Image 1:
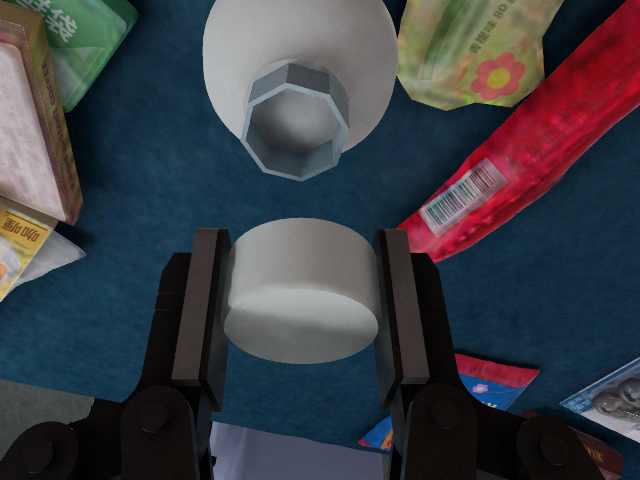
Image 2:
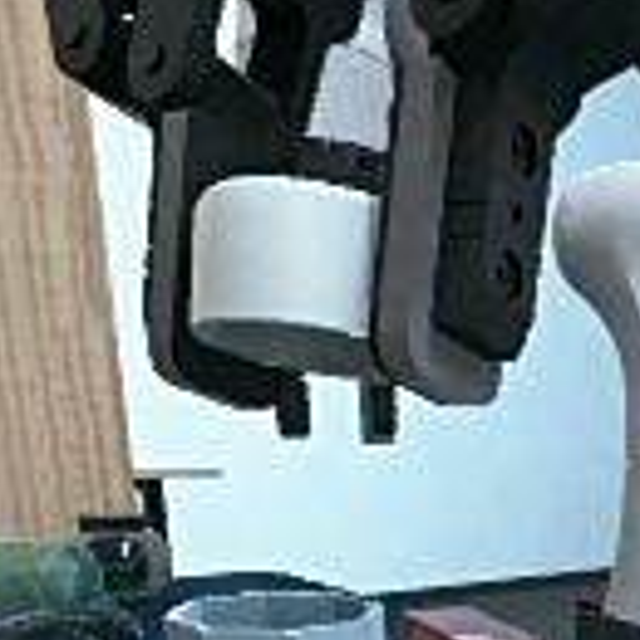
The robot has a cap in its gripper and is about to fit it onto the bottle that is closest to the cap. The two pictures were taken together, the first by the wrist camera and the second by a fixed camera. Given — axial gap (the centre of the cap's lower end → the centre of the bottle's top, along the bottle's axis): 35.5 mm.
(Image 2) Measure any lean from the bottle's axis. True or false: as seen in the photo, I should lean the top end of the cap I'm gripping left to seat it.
True

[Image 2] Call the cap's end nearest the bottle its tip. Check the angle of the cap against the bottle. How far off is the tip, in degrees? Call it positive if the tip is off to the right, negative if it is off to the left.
-7°

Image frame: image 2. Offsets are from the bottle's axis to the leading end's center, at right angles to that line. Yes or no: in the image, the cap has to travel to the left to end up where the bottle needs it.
Yes

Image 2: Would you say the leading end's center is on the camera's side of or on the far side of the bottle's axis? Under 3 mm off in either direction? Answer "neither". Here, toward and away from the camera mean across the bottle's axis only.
far side

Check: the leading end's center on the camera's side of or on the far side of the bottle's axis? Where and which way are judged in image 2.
far side

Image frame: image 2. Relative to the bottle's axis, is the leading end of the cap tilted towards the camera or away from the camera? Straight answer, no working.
towards

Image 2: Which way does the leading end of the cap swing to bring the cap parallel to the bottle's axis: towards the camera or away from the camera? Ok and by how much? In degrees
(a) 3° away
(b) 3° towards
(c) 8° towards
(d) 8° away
d

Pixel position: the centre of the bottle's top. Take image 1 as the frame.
(294, 135)

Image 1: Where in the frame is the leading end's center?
(302, 266)

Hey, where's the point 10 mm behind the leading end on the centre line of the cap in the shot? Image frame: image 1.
(302, 301)

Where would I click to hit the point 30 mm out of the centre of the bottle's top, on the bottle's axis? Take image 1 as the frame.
(288, 199)

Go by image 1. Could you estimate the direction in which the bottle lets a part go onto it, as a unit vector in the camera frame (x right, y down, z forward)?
[0.01, -0.65, 0.76]

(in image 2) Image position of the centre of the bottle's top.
(277, 610)

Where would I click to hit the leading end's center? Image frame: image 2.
(322, 353)

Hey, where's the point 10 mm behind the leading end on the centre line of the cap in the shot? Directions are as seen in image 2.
(325, 282)

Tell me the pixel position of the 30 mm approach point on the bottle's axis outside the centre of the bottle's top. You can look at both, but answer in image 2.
(260, 389)

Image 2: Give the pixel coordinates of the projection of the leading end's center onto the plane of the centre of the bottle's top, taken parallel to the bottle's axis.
(335, 591)

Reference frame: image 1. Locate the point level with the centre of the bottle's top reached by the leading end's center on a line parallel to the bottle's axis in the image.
(306, 184)
